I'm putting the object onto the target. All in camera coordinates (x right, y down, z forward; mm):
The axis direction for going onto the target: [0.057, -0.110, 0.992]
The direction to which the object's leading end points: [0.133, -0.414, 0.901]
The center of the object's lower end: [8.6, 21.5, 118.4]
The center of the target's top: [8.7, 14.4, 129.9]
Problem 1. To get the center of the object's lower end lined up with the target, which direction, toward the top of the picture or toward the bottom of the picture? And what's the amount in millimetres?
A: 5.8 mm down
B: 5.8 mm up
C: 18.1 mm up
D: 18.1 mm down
B

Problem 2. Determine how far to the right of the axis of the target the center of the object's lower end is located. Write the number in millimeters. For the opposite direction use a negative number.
+0.6

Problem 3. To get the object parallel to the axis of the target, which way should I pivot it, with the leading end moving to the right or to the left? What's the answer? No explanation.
left

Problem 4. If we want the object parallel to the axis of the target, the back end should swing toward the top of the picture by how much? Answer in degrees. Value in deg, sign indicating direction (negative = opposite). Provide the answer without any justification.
+18.2
